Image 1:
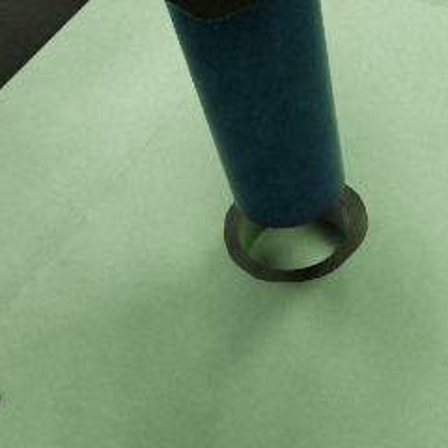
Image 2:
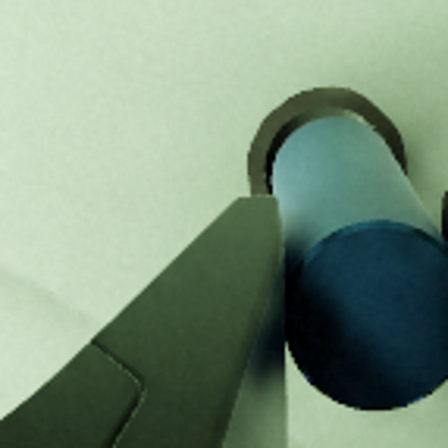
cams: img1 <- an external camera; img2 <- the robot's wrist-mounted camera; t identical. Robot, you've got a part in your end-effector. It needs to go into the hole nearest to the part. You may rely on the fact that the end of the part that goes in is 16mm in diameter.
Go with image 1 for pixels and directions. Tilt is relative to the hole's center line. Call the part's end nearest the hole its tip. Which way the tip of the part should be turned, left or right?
It should be turned to the left.
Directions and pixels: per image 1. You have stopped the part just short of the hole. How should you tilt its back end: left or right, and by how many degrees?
Right, 2°
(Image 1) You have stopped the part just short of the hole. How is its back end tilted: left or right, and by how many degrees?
Left, 2°
